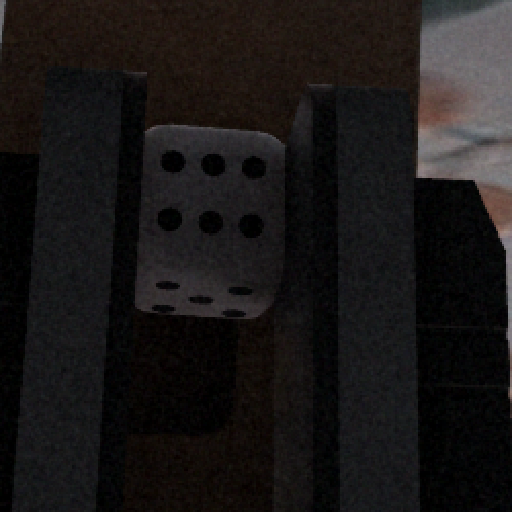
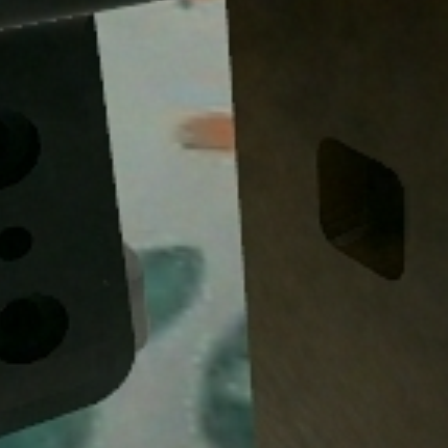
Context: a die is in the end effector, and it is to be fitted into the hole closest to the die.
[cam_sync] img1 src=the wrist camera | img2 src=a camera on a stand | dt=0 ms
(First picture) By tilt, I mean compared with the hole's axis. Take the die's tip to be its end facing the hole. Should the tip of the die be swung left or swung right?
It should be swung right.
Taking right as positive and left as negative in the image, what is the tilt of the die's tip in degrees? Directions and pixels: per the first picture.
-9°
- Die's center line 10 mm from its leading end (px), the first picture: [209, 204]
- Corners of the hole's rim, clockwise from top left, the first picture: [85, 281], [240, 285], [231, 436], [72, 431]
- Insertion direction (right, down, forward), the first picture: [0.04, 0.34, 0.94]
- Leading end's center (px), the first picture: [199, 252]
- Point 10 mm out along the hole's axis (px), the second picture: [288, 241]
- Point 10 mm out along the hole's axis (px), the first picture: [144, 322]
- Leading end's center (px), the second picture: [130, 277]
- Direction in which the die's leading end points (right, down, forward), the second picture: [0.80, -0.30, 0.51]
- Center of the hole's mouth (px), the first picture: [157, 357]
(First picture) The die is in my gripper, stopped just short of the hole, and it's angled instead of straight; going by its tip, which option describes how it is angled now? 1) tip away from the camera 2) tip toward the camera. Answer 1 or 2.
1
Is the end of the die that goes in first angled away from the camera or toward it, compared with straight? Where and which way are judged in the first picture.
away
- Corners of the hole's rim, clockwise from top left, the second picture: [316, 128], [406, 176], [403, 290], [319, 238]
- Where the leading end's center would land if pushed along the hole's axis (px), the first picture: [224, 351]
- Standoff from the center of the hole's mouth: 25 mm
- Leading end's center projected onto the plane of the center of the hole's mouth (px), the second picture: [324, 195]
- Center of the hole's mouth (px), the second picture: [360, 209]
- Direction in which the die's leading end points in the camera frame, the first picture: [-0.13, 0.33, 0.93]
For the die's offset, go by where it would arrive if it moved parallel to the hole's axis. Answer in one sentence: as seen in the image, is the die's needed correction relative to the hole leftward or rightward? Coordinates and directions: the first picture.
Its needed correction is leftward.
